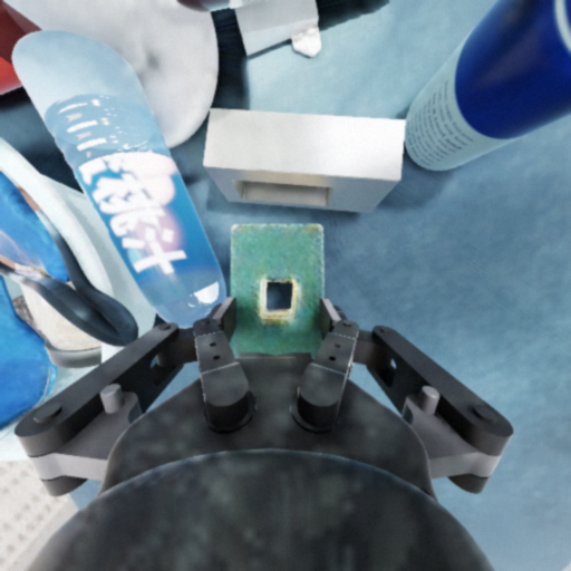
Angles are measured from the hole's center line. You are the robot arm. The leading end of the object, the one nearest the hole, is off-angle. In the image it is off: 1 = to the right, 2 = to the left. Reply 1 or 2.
2
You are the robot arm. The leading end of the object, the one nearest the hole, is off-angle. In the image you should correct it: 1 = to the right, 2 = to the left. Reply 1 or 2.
1
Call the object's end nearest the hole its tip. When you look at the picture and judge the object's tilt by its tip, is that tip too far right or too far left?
The tip is too far left.
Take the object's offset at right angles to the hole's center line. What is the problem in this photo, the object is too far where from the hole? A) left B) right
A
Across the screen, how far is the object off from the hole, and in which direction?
1.3 mm to the left
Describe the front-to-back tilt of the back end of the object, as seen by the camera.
Leaning away from the camera
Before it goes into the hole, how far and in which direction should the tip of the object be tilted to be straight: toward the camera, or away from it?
4° away from the camera
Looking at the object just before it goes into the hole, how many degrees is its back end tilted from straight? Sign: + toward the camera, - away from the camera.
-4°
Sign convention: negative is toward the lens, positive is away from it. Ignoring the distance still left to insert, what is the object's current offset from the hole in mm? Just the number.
10.3
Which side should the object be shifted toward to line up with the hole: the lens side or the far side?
the lens side
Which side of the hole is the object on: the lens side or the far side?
the far side
